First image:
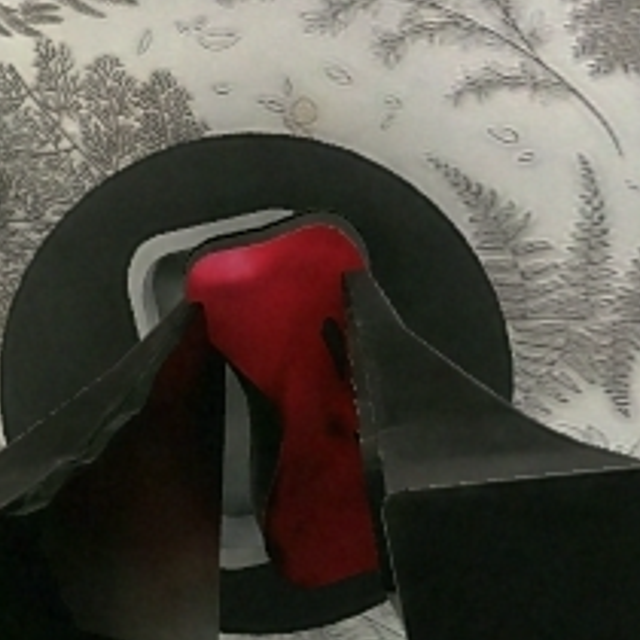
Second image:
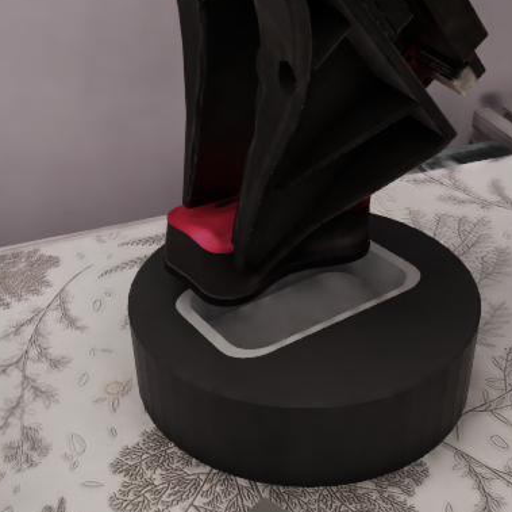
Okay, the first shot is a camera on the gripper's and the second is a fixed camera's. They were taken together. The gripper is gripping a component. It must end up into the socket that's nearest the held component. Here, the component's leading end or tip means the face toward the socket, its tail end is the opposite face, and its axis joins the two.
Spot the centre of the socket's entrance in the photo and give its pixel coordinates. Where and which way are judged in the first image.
(253, 393)
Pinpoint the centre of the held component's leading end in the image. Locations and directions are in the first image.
(305, 375)
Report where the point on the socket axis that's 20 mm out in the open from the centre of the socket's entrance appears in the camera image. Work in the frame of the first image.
(253, 421)
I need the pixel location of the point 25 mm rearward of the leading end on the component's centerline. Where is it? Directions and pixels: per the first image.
(313, 422)
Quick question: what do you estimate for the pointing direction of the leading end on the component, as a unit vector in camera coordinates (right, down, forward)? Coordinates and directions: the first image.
[0.03, -0.19, 0.98]
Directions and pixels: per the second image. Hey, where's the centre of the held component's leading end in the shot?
(266, 257)
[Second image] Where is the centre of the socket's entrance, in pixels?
(297, 288)
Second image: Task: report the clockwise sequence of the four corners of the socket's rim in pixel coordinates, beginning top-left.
(178, 297), (340, 230), (418, 279), (245, 357)
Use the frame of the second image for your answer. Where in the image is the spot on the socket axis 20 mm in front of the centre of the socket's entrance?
(297, 242)
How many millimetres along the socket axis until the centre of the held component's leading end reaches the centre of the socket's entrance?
8.6 mm
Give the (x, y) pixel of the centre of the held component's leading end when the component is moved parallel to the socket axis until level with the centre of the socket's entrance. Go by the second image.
(267, 276)
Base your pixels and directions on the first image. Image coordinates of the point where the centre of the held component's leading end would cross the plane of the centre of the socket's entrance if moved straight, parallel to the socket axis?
(303, 365)
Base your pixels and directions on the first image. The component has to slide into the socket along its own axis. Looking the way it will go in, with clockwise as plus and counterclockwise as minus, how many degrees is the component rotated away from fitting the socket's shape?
-3°
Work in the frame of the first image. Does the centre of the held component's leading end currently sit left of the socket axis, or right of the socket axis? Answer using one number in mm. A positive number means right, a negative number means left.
12.8
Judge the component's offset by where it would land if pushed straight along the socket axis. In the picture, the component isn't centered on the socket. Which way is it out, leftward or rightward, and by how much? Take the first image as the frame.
Rightward, 12.8 mm
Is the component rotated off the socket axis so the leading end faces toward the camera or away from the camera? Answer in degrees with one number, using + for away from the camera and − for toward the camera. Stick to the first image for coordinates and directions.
-5
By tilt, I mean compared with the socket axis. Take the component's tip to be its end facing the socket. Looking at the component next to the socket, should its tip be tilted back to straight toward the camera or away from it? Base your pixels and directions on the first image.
Its tip should be tilted back away from the camera.
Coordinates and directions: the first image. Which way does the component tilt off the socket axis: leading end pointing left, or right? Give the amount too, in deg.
right, 1°
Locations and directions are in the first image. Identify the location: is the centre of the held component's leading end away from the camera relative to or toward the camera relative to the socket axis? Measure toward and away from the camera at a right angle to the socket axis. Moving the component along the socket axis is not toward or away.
toward
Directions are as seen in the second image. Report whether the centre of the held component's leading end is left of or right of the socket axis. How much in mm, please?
left, 11.3 mm
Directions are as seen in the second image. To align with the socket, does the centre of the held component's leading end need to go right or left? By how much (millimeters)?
right, 11.3 mm
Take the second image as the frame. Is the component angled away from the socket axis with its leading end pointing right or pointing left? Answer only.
left
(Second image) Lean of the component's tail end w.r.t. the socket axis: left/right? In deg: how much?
right, 5°
